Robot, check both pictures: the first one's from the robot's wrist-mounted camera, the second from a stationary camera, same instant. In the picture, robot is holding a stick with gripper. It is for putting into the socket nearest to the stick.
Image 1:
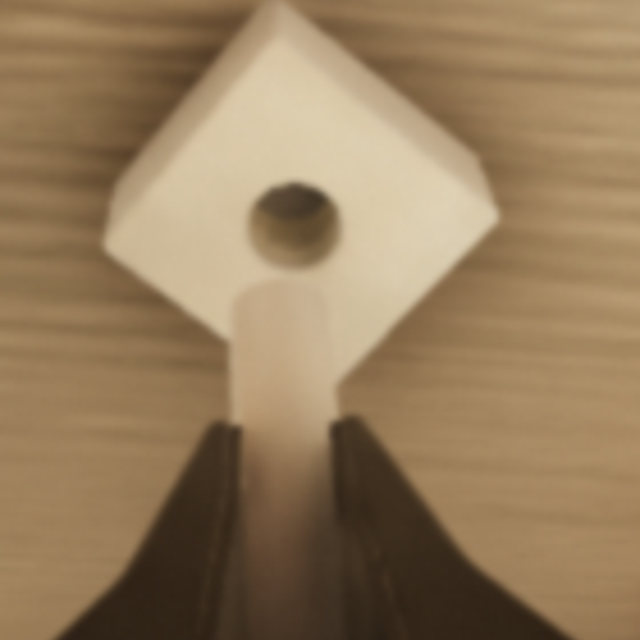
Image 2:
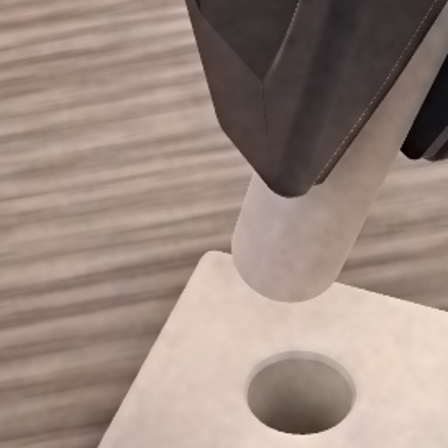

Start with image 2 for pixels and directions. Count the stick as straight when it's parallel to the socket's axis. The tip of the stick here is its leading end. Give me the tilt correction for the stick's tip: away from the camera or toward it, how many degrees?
Toward the camera, 21°
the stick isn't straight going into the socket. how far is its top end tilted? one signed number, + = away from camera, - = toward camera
-21°
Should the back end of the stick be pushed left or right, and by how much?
Left, 9°
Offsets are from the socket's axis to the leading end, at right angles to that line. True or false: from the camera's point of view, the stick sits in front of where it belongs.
True
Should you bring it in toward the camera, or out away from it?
Out away from it
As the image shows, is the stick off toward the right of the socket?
No
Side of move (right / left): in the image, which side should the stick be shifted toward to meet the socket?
Right
